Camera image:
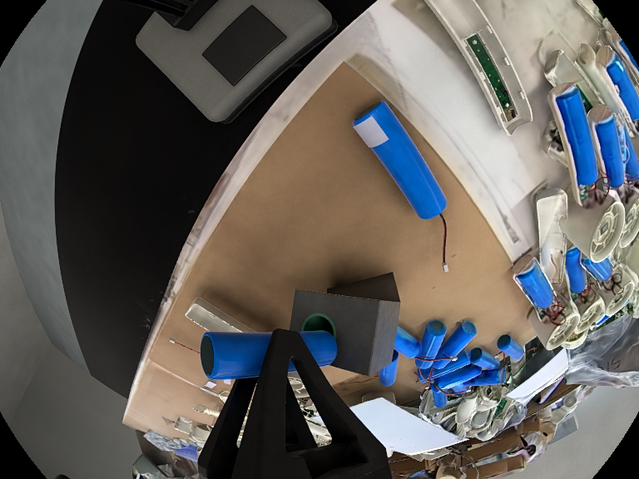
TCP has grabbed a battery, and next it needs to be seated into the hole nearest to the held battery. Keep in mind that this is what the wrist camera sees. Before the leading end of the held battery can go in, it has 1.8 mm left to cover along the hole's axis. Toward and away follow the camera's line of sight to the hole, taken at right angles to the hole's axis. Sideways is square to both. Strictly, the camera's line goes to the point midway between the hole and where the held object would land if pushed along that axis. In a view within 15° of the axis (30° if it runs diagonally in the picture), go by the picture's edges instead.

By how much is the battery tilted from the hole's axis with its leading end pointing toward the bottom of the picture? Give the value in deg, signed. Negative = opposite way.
2

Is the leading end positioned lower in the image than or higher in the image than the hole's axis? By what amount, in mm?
Lower, 10 mm

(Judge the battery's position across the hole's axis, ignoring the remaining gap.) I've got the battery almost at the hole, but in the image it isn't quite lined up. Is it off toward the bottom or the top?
bottom

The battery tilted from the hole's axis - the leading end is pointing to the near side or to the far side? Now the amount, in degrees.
Near side, 11°

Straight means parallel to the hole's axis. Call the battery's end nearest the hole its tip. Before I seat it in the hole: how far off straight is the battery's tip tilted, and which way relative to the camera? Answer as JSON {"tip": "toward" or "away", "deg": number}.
{"tip": "toward", "deg": 11}

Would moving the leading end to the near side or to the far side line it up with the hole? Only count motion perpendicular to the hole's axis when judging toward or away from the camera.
Far side

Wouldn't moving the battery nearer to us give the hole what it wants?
No

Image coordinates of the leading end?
(325, 348)

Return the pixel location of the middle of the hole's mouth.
(317, 334)

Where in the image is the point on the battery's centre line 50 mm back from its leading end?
(253, 354)

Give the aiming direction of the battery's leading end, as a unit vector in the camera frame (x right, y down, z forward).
[0.72, 0.21, 0.67]

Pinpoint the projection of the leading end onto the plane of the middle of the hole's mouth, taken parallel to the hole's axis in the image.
(326, 347)

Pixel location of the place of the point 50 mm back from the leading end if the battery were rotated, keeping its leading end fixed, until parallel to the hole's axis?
(265, 357)
